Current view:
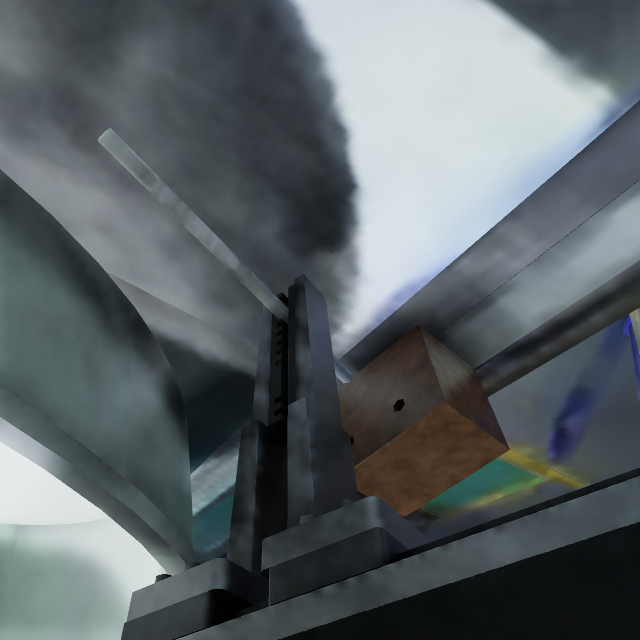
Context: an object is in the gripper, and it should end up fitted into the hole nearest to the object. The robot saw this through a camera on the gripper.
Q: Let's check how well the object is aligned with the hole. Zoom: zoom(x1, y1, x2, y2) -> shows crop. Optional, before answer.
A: zoom(330, 340, 450, 460)
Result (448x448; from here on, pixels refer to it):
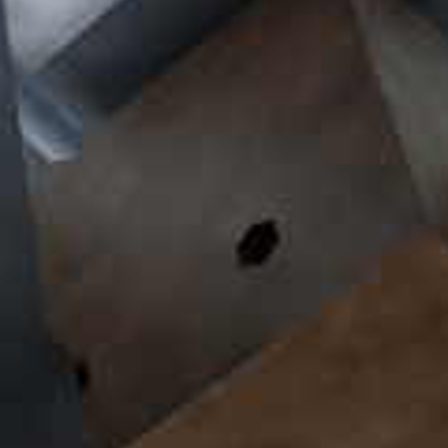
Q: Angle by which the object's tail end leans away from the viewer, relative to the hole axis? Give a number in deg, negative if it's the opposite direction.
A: -7
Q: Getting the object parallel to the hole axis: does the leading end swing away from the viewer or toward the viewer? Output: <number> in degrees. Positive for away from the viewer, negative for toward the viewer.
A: -7
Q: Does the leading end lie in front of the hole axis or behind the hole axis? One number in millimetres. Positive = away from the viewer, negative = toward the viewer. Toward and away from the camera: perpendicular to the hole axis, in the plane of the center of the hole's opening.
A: 3.3
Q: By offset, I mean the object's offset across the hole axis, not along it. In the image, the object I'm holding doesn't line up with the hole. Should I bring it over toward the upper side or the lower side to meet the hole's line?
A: upper
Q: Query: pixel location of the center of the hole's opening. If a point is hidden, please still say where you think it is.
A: [257, 243]
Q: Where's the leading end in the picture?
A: [66, 143]
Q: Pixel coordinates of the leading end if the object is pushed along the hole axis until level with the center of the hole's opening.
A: [226, 251]
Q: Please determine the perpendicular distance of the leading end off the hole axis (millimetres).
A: 3.9 mm
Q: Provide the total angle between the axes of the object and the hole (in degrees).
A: 11°
